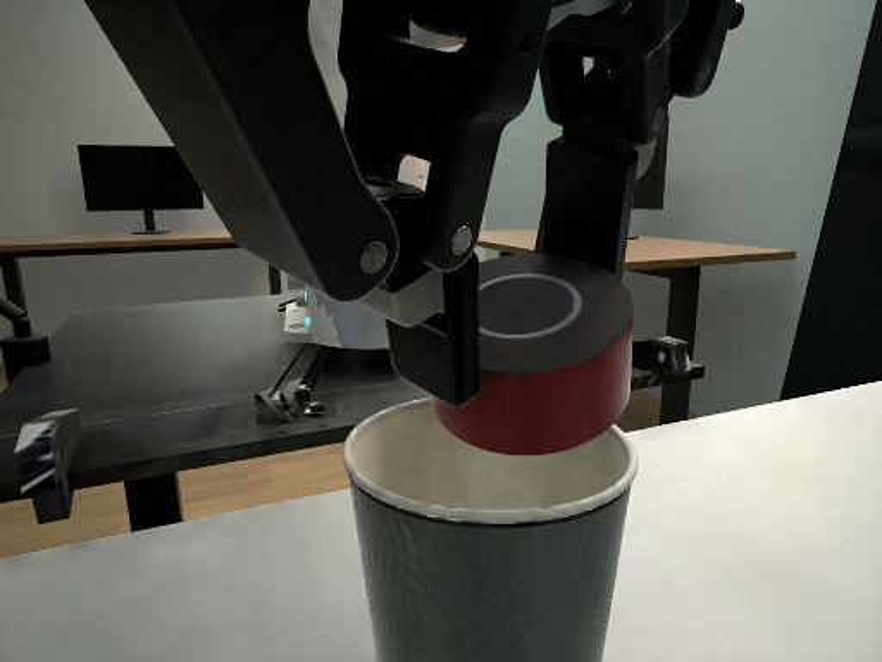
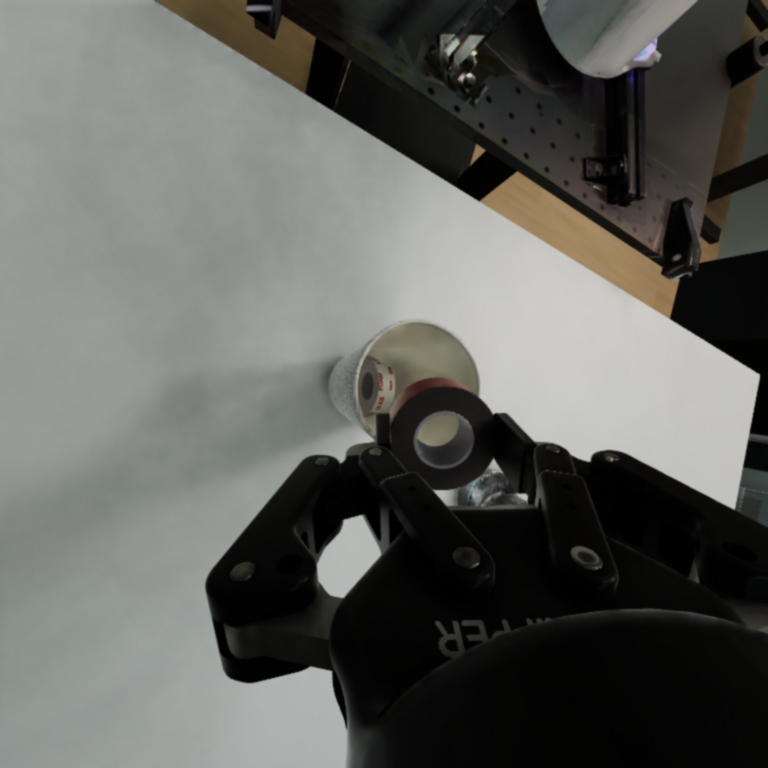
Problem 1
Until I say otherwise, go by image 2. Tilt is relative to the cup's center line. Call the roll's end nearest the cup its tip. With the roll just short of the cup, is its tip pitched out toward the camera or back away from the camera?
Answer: Back away from the camera
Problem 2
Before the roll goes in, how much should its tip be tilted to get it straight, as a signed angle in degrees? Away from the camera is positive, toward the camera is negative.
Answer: -18.4°
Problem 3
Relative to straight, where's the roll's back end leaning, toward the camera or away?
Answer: It's leaning toward the camera.
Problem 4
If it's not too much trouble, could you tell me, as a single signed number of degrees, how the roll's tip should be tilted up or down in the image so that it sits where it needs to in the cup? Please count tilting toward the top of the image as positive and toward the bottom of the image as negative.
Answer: -13.4°
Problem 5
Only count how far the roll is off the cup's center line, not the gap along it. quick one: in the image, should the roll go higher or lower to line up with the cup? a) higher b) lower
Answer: a
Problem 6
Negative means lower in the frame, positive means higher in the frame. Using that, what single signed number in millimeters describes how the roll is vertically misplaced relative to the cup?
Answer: -19.3 mm
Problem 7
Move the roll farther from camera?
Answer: Yes
